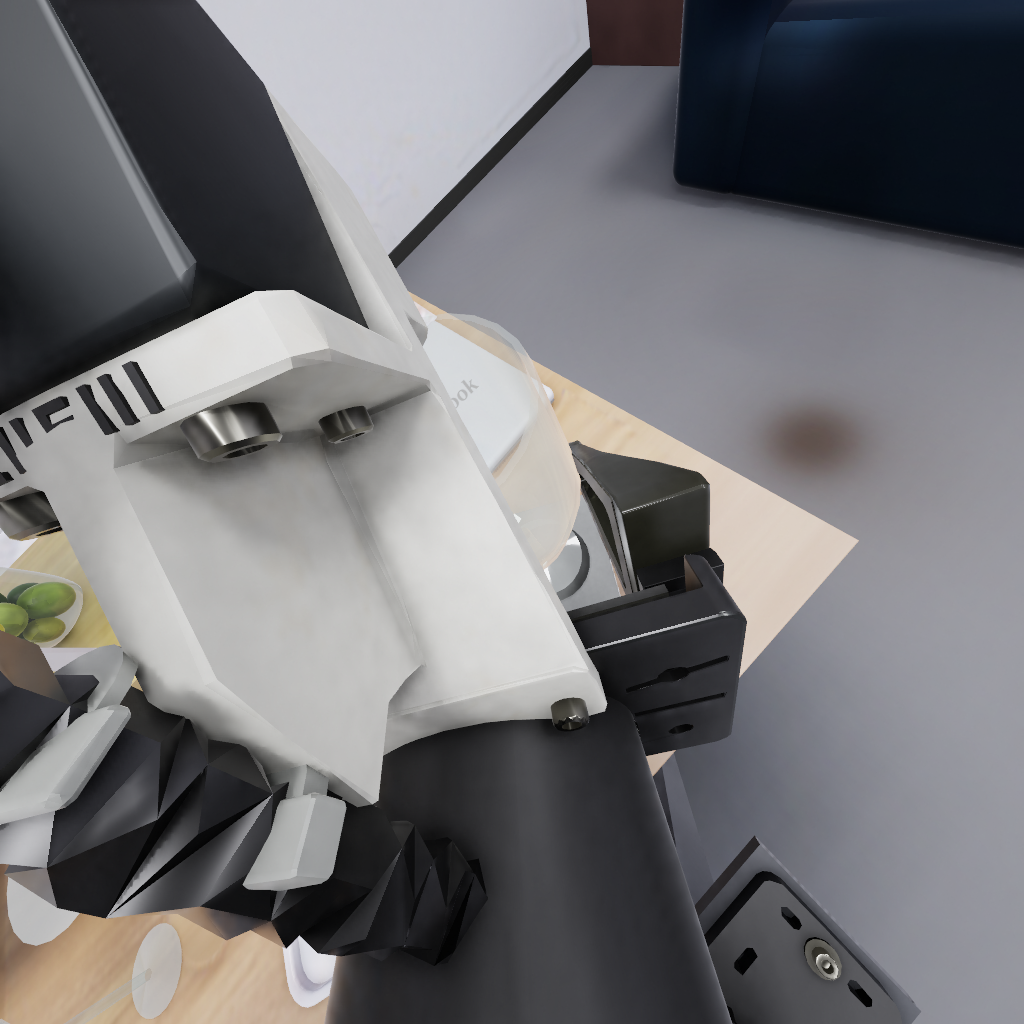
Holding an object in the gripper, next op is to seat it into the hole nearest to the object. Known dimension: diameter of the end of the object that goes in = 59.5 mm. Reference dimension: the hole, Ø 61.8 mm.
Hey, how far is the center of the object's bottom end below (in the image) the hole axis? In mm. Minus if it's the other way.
-3.6
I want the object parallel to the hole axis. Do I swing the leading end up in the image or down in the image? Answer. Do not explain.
down
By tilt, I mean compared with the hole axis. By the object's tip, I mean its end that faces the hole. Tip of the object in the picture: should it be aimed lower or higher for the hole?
lower
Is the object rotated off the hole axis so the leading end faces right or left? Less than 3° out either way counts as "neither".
left
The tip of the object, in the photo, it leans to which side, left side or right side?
left
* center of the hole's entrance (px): [549, 561]
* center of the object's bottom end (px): [542, 555]
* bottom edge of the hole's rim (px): [551, 602]
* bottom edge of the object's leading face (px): [544, 595]
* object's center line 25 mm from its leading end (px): [537, 549]
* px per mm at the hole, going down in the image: 1.3
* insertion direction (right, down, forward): [0.32, 0.34, 0.89]
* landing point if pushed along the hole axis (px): [544, 557]
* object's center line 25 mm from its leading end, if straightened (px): [534, 547]
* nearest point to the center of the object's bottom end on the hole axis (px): [548, 559]
